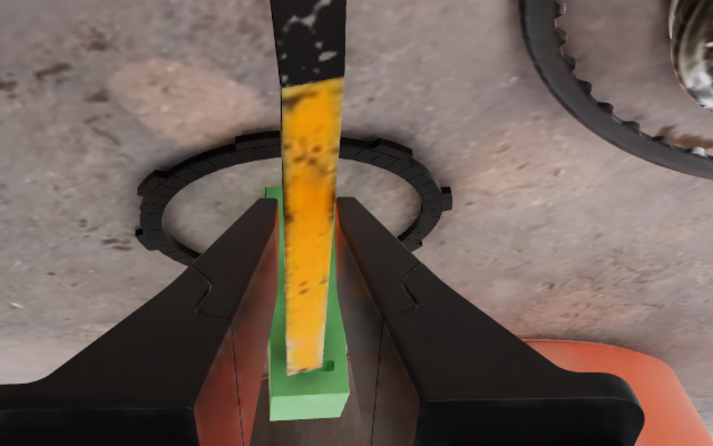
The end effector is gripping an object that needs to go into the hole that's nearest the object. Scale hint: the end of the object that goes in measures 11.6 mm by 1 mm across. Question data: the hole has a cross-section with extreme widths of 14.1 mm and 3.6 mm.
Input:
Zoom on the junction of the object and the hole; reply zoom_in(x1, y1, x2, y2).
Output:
zoom_in(220, 290, 350, 420)
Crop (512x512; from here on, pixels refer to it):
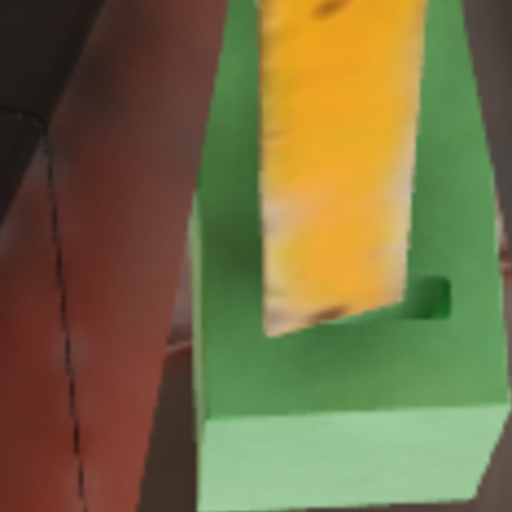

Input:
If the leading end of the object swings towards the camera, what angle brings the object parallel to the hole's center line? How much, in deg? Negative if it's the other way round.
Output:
-3.6

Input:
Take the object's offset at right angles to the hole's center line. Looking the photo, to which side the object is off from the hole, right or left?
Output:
Left

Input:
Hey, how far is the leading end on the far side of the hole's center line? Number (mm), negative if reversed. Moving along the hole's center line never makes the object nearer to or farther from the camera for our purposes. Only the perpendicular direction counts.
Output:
-3.5

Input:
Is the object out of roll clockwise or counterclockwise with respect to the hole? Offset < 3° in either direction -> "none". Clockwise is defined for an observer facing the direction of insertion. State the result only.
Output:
Counterclockwise

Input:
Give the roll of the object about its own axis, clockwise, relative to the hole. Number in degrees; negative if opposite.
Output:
-12.1

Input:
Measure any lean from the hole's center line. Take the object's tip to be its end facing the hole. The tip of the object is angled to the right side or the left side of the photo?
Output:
It is angled to the right side.

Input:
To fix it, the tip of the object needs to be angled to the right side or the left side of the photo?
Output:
It needs to be angled to the left side.

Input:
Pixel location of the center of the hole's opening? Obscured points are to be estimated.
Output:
[366, 300]

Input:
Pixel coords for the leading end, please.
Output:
[334, 315]

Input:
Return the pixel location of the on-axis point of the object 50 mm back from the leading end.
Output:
[336, 47]

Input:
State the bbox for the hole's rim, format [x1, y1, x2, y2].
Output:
[280, 276, 452, 325]

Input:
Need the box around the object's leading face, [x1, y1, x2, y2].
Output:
[264, 291, 403, 339]

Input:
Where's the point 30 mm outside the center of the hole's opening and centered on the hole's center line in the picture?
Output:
[392, 184]

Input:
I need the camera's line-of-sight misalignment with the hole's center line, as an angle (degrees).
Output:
16.8°

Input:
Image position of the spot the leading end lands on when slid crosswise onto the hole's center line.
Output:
[371, 279]

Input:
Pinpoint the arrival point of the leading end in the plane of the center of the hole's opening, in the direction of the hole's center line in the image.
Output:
[330, 335]
